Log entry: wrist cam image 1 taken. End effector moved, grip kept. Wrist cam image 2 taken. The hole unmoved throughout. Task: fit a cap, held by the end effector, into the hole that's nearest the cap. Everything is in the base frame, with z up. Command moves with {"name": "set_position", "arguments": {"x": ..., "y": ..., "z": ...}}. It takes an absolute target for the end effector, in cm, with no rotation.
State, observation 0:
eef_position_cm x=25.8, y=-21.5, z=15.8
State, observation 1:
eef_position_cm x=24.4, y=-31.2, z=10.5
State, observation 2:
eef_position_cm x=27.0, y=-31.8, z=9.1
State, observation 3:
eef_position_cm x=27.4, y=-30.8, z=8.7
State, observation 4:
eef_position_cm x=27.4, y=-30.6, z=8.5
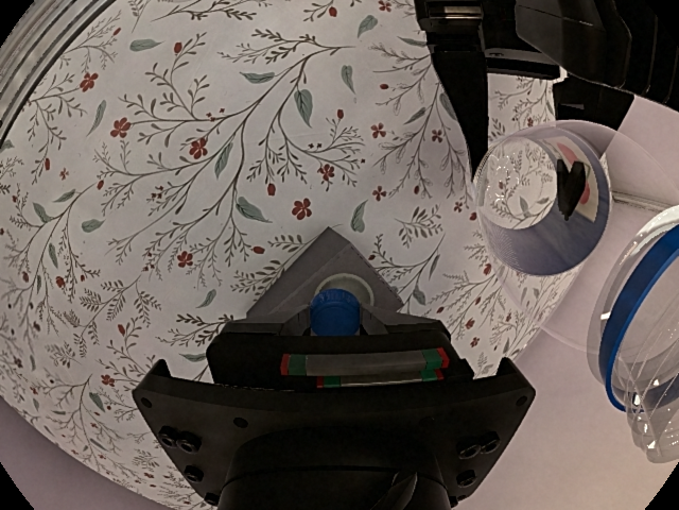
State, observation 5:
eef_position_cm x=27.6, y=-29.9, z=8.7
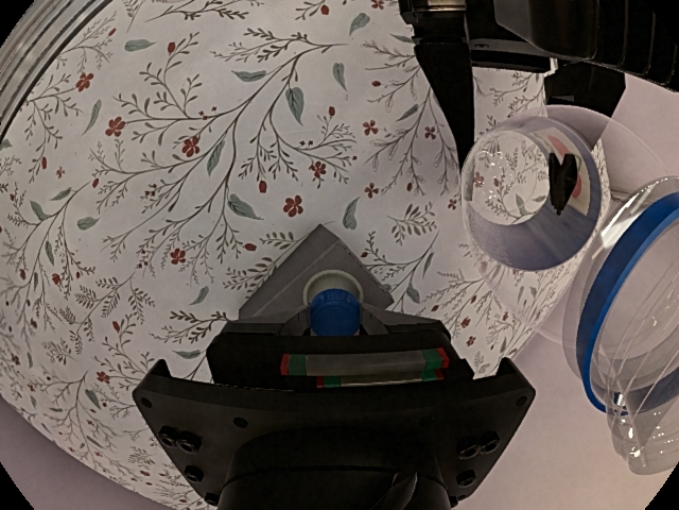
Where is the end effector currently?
x=27.6, y=-29.9, z=8.7

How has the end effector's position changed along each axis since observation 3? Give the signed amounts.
x=0.2, y=0.9, z=0.0
